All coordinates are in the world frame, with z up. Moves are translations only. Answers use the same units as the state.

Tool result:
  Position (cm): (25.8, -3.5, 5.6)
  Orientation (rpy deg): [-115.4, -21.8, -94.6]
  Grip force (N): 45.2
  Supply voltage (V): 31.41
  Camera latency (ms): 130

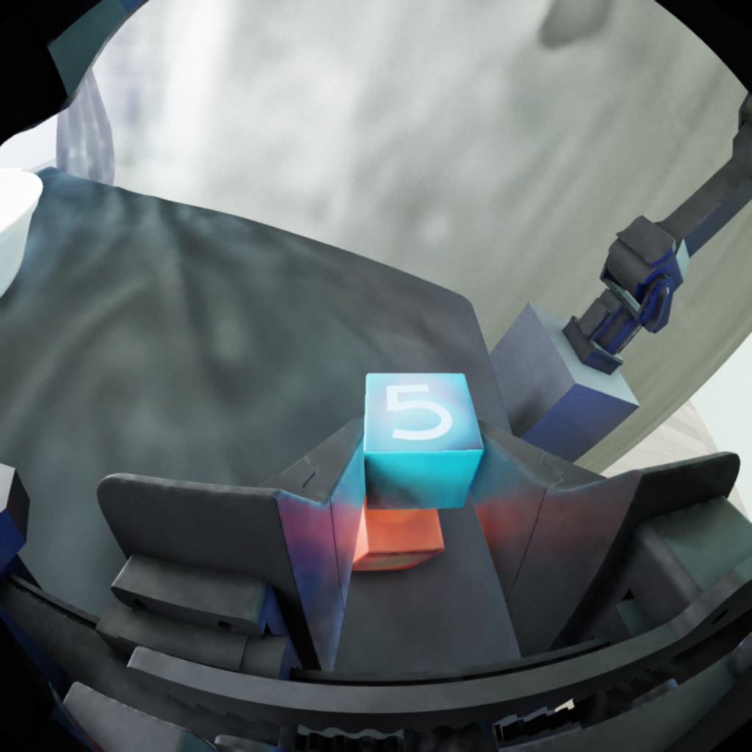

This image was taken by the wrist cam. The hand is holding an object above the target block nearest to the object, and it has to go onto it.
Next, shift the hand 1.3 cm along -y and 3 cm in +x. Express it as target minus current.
(3.0, -1.3, 0.0)
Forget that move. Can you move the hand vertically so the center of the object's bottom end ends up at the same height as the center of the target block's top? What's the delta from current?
(0.0, 0.0, -1.6)
